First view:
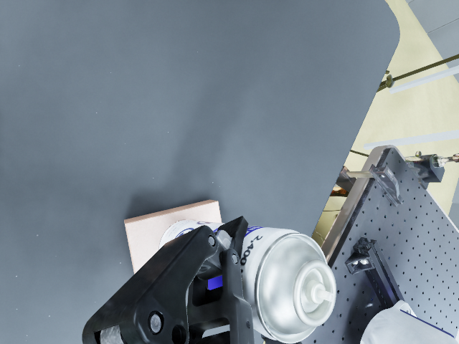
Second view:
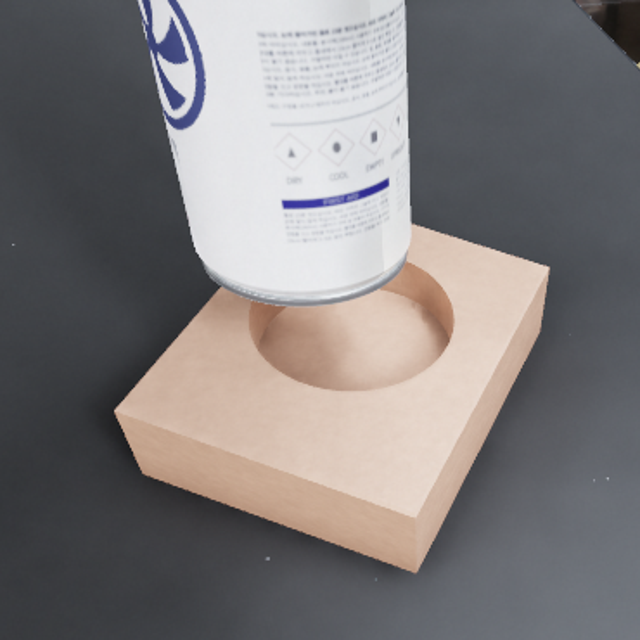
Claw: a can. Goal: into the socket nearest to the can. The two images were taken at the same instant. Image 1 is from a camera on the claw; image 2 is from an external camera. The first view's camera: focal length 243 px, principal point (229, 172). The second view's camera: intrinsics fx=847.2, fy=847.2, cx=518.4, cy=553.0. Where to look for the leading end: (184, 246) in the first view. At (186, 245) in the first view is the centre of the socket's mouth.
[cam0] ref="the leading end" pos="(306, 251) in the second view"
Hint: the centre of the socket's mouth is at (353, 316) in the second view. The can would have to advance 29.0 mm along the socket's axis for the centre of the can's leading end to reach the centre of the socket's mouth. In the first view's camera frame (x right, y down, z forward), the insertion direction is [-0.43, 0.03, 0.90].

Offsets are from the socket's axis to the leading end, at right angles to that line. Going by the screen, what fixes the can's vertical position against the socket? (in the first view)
Bring it lower

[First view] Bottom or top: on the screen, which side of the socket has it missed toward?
top

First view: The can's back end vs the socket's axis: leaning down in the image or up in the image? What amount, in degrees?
up, 5.4 deg

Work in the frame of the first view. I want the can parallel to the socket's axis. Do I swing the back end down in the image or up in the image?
down

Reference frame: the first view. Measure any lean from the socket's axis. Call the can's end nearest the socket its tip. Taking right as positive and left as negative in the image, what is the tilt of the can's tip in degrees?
-7.0°

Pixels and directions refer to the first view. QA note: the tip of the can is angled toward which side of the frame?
Left

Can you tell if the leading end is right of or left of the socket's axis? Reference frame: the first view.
left

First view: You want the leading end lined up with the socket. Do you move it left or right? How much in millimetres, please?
right, 10.8 mm

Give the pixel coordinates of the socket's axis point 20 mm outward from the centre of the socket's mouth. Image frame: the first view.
(191, 249)

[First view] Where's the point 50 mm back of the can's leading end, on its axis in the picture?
(203, 253)

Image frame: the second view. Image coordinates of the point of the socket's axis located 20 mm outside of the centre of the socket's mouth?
(348, 265)

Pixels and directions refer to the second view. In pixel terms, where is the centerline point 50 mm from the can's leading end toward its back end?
(283, 63)

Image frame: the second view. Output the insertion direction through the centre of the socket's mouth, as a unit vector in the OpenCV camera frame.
[-0.09, 0.53, 0.84]

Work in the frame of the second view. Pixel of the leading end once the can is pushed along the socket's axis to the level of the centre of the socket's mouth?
(317, 327)

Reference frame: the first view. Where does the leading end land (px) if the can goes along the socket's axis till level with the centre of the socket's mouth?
(178, 241)

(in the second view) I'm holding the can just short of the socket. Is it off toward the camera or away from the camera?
It's off toward the camera.

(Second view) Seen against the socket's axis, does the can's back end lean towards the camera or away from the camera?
away

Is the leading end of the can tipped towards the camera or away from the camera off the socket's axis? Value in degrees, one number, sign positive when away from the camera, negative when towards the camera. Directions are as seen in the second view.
-8.9
